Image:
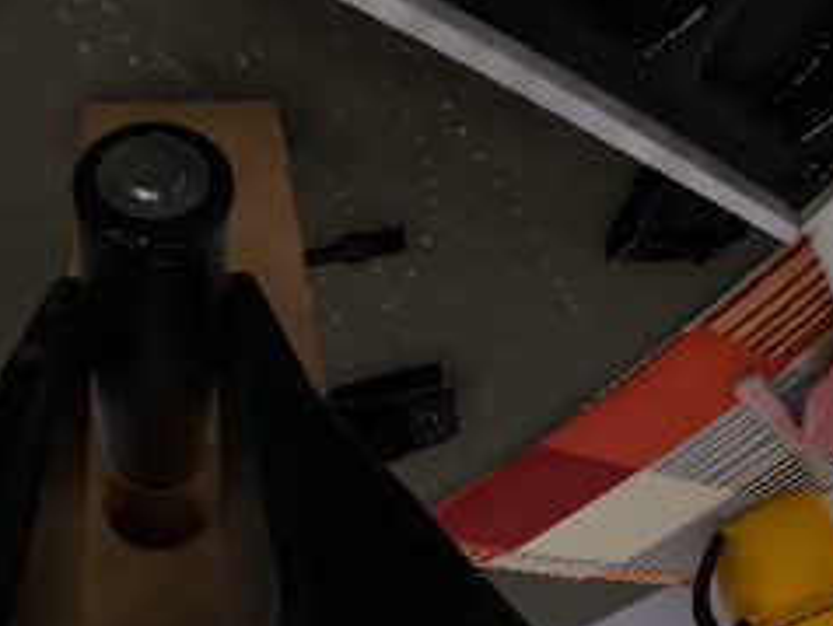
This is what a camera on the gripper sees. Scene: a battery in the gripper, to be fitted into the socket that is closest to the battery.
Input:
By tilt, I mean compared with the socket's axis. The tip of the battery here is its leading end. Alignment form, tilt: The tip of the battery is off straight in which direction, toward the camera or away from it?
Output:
The tip is off straight by 5° away from the camera.
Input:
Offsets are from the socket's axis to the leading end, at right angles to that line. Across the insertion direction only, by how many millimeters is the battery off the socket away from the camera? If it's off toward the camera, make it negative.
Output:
+2 mm
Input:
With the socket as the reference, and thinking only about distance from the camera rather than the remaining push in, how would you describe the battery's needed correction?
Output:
Closer to the camera
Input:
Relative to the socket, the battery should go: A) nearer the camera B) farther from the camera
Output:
A
